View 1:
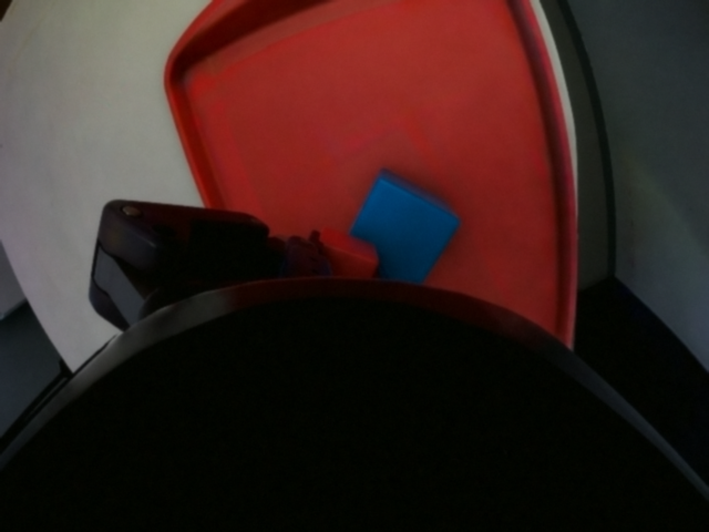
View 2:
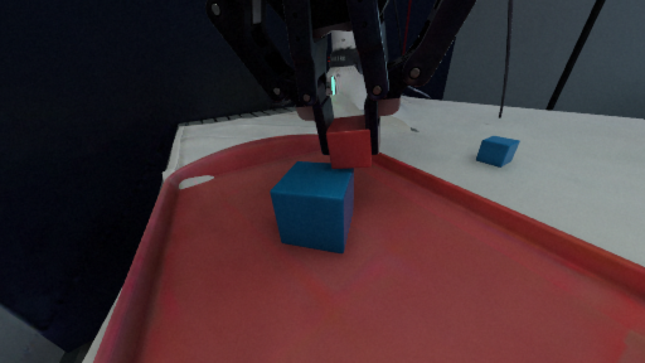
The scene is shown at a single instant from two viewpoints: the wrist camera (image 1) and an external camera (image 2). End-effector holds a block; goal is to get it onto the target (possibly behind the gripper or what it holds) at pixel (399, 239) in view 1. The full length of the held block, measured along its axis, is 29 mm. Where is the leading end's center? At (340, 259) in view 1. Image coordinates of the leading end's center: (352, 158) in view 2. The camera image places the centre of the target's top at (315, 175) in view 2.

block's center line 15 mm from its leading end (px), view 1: (339, 268)
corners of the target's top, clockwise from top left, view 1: (379, 176), (462, 221), (415, 294), (338, 256)
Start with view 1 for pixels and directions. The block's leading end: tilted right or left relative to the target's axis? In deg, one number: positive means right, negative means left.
-6
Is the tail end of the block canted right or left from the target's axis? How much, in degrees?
6° right
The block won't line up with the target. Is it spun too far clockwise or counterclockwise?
It's spun 5° too far counterclockwise.
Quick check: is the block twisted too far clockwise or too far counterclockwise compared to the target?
counterclockwise
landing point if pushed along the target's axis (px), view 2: (352, 164)
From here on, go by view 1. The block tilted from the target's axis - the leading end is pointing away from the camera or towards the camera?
away
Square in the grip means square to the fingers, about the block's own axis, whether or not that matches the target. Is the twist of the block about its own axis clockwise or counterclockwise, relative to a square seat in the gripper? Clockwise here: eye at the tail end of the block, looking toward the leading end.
counterclockwise
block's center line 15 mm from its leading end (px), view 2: (350, 141)
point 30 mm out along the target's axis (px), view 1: (400, 261)
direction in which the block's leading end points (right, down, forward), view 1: [-0.01, -0.33, 0.94]
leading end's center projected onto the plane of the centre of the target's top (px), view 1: (341, 255)
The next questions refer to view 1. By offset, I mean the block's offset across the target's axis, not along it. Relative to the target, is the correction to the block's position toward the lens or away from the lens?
Toward the lens
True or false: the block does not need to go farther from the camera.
True
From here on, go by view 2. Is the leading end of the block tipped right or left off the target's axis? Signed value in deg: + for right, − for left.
6
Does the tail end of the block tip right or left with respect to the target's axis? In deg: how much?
6° left
